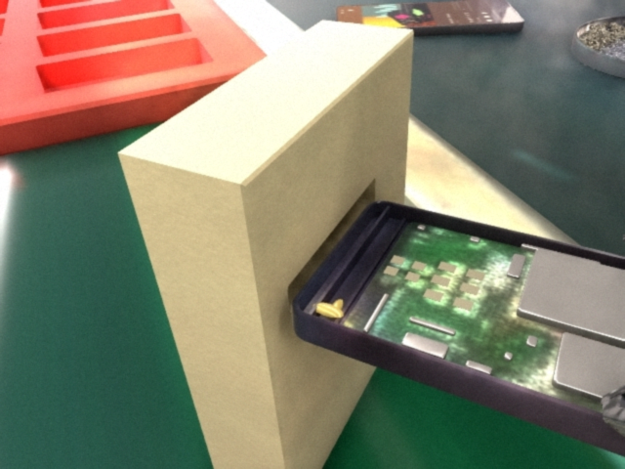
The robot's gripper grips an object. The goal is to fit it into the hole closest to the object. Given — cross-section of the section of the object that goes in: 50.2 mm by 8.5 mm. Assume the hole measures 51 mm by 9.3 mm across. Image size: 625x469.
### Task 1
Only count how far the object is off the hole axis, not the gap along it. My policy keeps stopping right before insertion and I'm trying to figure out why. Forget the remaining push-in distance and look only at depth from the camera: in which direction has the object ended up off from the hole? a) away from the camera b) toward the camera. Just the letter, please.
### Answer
b

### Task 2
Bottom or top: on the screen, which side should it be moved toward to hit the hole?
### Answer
top

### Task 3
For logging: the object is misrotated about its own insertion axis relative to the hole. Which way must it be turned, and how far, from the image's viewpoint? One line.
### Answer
counterclockwise 2.4 degrees

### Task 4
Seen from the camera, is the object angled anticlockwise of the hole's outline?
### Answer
No

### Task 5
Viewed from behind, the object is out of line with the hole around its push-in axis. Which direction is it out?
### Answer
Clockwise
